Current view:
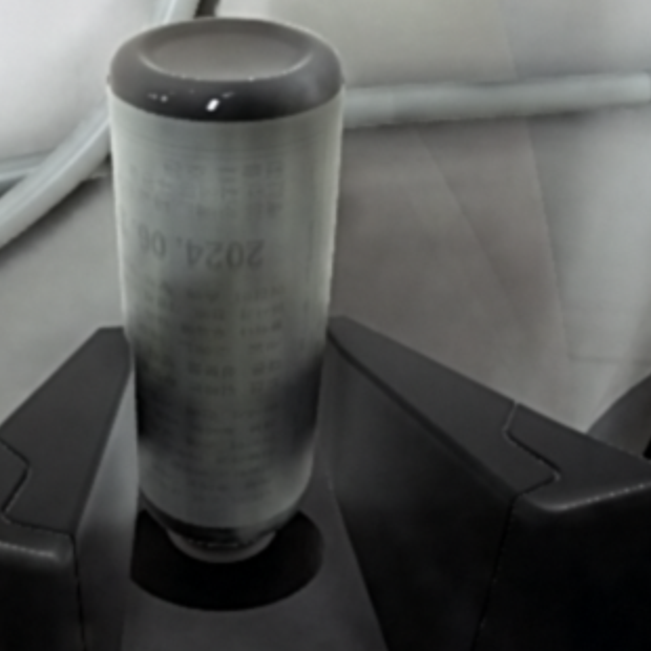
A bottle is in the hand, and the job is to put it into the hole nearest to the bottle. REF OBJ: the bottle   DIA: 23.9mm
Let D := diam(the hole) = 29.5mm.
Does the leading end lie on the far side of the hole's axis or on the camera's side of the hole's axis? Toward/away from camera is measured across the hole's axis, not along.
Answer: Far side
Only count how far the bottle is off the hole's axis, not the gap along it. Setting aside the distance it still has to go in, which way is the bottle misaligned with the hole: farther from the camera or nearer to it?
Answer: Farther
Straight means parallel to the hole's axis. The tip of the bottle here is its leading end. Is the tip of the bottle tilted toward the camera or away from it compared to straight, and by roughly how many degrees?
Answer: Away from the camera, 15°
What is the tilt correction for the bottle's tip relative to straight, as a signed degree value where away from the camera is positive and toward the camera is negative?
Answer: -15°
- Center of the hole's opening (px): (221, 545)
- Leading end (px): (221, 519)
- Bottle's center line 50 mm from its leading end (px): (226, 220)
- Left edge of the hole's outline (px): (117, 542)
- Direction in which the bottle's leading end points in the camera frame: [0.05, 0.86, 0.51]
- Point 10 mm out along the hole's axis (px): (222, 486)
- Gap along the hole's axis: 2.2 mm
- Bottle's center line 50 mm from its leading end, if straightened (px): (225, 178)
